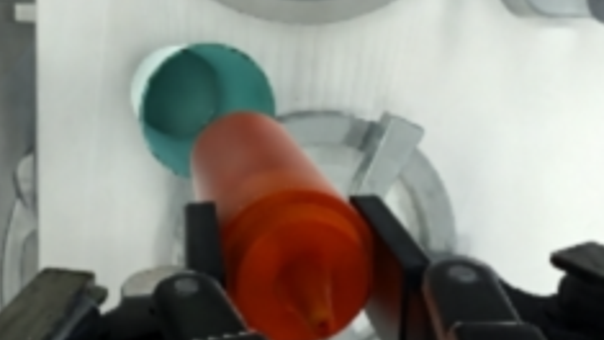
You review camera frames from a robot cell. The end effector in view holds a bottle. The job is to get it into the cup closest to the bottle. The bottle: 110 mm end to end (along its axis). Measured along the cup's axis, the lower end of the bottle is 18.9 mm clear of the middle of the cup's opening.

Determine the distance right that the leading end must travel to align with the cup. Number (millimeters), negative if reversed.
-7.2
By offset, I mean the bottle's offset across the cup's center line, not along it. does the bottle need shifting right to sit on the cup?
no
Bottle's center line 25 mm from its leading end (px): (253, 185)
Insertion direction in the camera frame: [-0.17, -0.18, 0.97]
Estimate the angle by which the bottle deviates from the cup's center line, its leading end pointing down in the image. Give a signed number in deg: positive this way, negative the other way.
-4
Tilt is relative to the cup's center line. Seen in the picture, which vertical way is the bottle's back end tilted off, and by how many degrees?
Down, 4°
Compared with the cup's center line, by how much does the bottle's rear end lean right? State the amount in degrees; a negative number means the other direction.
-7
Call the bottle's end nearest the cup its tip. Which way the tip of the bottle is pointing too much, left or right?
It points too much to the right.
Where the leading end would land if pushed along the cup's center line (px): (228, 151)
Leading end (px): (242, 162)
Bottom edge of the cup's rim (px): (208, 178)
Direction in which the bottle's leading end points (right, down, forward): [-0.05, -0.24, 0.97]
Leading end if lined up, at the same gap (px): (221, 121)
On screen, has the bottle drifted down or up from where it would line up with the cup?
Down
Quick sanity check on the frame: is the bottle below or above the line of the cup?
Below
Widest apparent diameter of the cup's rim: 133 px
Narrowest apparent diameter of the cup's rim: 127 px
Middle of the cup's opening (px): (208, 113)
